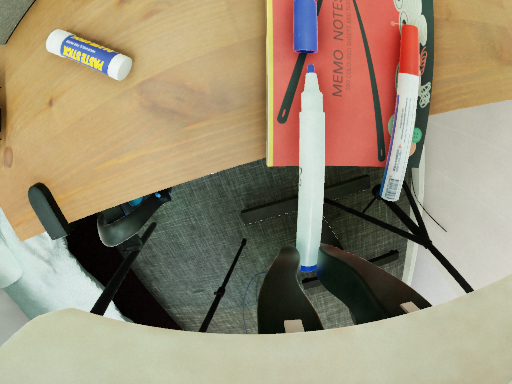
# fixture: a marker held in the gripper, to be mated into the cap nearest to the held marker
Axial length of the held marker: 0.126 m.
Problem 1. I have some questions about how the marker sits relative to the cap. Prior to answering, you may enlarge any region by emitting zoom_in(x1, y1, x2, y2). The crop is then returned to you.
zoom_in(280, 10, 380, 110)
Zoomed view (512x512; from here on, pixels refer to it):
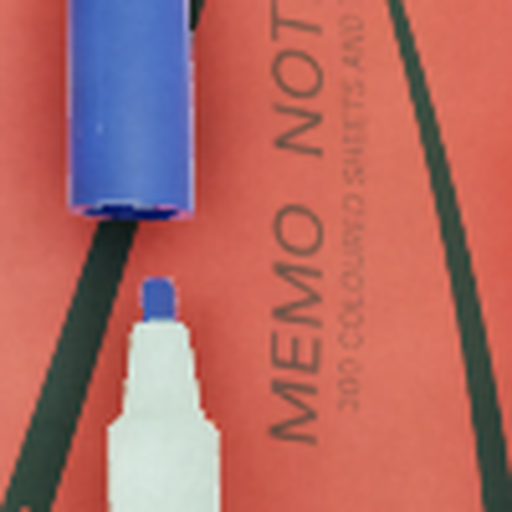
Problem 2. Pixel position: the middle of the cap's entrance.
[131, 212]
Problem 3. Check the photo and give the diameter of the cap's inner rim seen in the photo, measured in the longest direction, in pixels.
102
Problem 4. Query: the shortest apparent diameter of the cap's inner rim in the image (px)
14
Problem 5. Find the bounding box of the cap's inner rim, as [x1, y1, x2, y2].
[80, 204, 182, 219]
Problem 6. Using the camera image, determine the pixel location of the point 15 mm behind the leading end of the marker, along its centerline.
[162, 404]
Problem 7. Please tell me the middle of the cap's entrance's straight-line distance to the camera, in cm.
15.3 cm
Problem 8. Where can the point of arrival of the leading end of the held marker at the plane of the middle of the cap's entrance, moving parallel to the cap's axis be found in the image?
[157, 203]
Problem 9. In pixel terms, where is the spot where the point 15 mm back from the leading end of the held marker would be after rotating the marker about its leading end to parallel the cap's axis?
[155, 407]
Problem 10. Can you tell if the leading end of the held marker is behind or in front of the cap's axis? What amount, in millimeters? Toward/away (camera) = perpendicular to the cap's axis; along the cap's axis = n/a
Unclear from this view: somewhere between 14 mm in front and 5 mm behind. I'd look again from closer, or from another side.
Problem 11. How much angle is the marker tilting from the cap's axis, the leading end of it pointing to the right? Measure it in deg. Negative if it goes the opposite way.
-3
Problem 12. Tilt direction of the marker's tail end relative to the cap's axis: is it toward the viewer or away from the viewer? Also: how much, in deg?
14 deg toward
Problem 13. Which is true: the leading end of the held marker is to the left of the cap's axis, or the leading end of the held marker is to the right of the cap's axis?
right
